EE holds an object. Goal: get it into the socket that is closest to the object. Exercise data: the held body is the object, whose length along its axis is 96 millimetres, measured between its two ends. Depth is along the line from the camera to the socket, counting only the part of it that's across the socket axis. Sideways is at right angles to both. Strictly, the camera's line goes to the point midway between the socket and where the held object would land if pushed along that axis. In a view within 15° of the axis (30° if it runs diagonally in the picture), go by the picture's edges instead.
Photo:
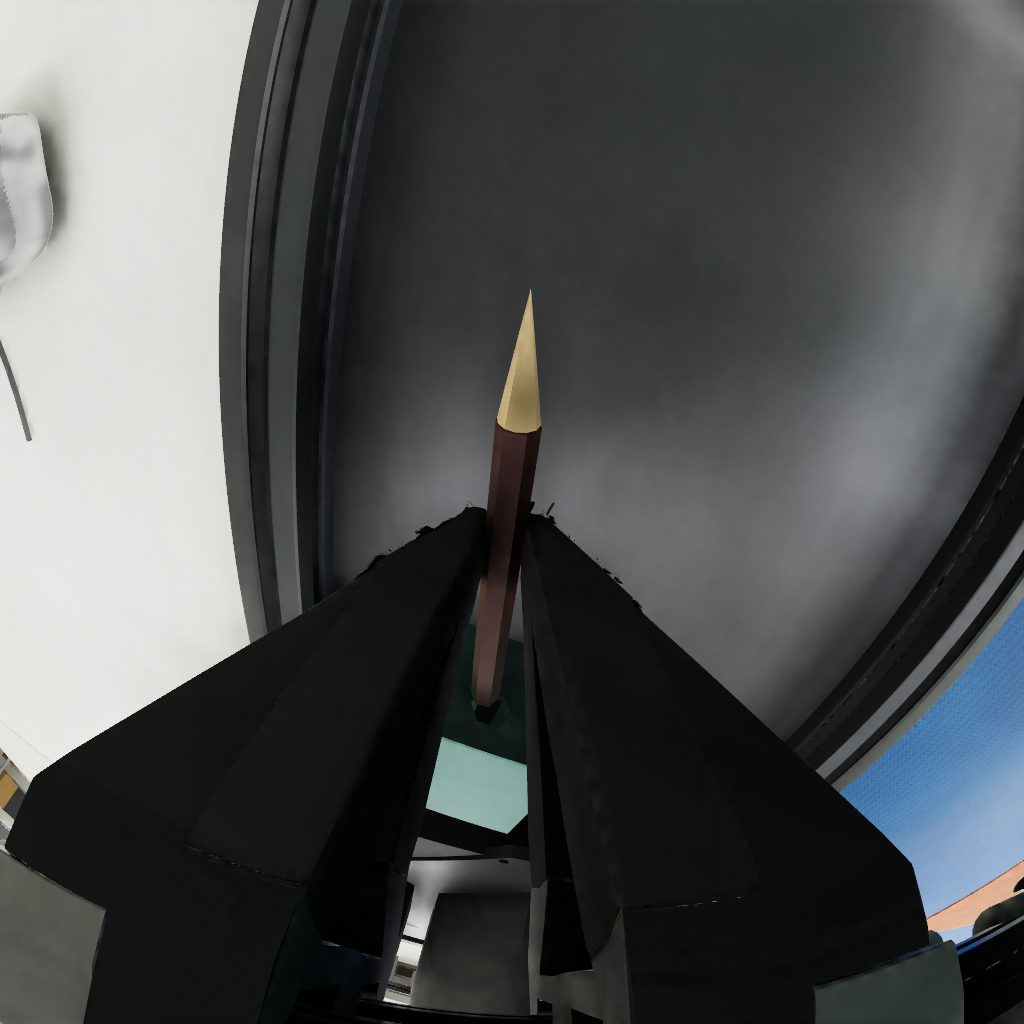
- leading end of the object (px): (484, 695)
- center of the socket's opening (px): (491, 709)
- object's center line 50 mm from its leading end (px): (504, 551)
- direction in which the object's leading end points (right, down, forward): [-0.11, 0.77, 0.63]
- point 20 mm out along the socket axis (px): (517, 661)
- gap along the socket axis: 0.7 mm
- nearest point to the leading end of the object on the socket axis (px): (492, 707)
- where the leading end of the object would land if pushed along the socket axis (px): (483, 697)
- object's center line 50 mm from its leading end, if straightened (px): (560, 546)

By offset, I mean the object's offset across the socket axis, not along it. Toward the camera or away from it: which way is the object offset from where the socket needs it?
Away

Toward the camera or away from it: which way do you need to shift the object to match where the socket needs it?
Toward

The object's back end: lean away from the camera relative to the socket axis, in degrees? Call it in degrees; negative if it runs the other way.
-9

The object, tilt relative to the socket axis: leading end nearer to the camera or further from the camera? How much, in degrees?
further, 9 deg
